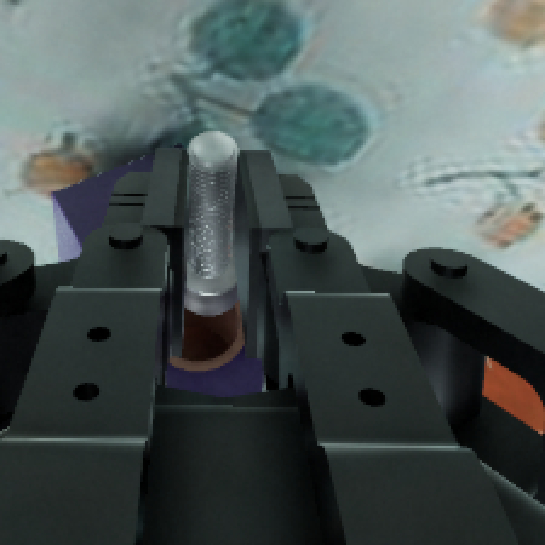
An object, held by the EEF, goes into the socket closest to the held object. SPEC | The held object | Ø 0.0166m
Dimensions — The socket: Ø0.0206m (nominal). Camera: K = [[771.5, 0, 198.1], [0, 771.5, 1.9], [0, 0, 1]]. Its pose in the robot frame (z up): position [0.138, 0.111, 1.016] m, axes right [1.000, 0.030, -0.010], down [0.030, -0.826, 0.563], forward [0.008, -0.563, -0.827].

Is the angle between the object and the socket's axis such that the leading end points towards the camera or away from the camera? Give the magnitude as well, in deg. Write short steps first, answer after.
Leading end at (208, 283)
50 mm back along its center line: (213, 148)
If it were straight, that would be at (217, 127)
The difference has a component of 20.5 px towards the camera
At about 3.62 px/mm, that's 20.5 / 3.62 = 5.7 mm
Its back end leans asin(5.7 / 50) = 7° that way, so its leading end points away from the camera
Answer: away, 7°

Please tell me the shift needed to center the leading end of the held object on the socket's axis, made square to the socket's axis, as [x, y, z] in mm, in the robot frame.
[-2.3, 0.0, 0.4]

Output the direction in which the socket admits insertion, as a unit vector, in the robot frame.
[0.00, -1.00, 0.00]

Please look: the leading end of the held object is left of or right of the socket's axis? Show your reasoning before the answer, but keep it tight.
Leading end at (208, 283), socket at (196, 321)
Gap along the axis ≈ 14.4 mm
Pushed straight in, it lands at (206, 320)
Its miss has a component of 9.2 px right
Scale that way ≈ 4.08 px/mm
Offset = 9.2 / 4.08 = 2.3 mm
Answer: right

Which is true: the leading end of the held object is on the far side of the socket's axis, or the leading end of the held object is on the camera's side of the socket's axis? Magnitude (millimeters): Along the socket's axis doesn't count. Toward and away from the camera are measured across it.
far side, 0.5 mm

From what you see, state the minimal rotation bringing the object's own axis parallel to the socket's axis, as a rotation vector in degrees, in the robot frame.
[-6, 0, -1]
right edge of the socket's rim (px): (239, 324)
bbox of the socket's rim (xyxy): [154, 284, 239, 361]
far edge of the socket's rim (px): (199, 284)
